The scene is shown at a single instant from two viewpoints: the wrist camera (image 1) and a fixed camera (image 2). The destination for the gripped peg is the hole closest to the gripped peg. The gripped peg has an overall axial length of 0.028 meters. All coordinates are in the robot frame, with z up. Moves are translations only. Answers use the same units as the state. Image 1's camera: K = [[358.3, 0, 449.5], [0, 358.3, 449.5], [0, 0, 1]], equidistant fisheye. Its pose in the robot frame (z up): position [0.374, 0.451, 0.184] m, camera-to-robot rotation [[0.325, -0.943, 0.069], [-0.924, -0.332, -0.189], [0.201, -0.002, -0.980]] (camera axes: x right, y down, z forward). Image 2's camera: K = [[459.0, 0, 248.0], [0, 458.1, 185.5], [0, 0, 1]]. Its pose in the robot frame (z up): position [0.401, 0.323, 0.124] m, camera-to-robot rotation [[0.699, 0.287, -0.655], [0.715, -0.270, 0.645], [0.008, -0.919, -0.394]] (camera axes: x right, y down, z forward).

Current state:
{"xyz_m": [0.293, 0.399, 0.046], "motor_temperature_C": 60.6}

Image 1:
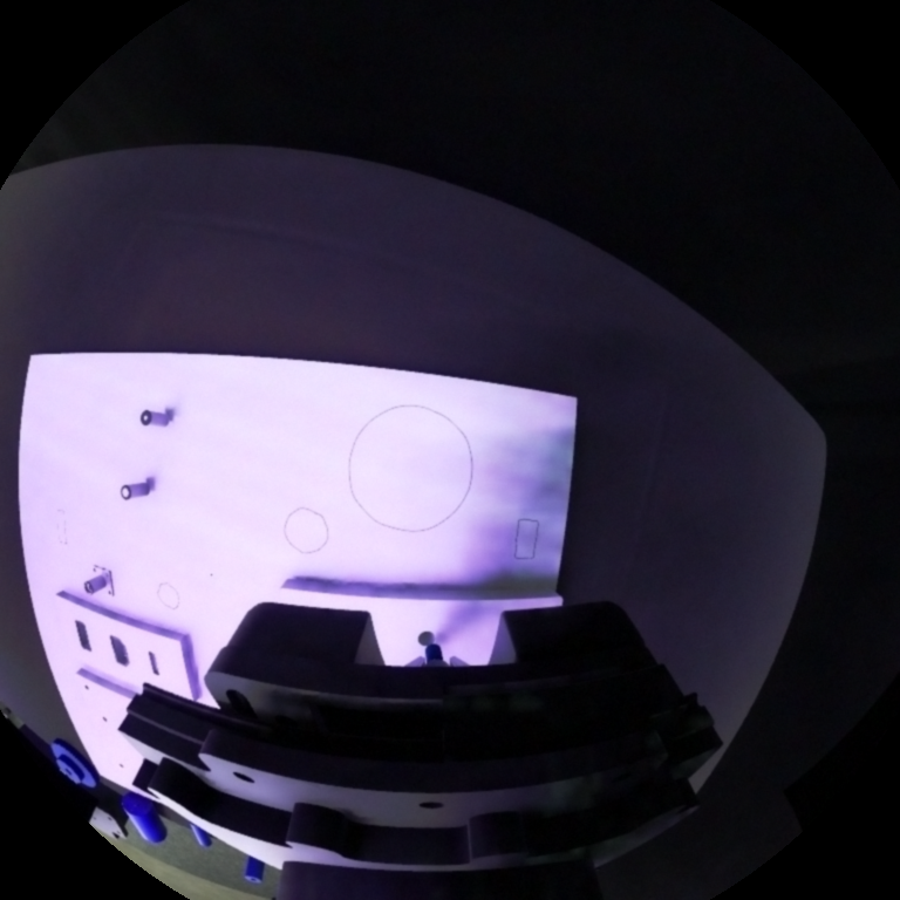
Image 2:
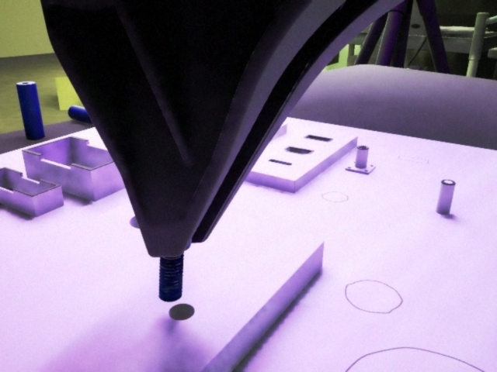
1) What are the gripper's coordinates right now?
[0.293, 0.399, 0.046]
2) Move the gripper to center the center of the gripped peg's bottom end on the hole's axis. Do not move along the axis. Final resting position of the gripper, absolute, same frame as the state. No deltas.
[0.295, 0.402, 0.046]
